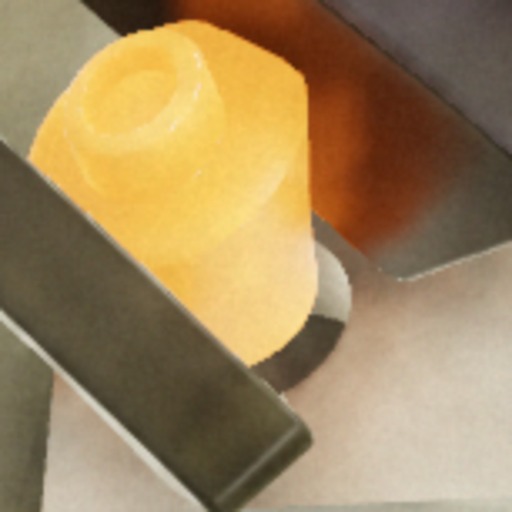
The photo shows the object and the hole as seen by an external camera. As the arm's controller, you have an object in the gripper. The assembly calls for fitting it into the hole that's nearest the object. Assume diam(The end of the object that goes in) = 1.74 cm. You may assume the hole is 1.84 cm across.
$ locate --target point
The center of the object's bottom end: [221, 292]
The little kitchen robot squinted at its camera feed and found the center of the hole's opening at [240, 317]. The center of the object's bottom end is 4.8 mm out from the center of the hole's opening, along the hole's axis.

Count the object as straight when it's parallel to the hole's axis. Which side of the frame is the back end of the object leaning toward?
Right

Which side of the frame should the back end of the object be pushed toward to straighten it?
Left

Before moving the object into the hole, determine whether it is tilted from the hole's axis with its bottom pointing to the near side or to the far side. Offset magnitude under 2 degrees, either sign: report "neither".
Far side

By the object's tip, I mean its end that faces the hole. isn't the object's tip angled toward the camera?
no

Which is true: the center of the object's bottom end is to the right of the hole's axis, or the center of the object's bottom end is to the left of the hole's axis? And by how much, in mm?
0 mm

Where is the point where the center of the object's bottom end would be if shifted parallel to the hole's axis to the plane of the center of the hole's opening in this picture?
[237, 317]
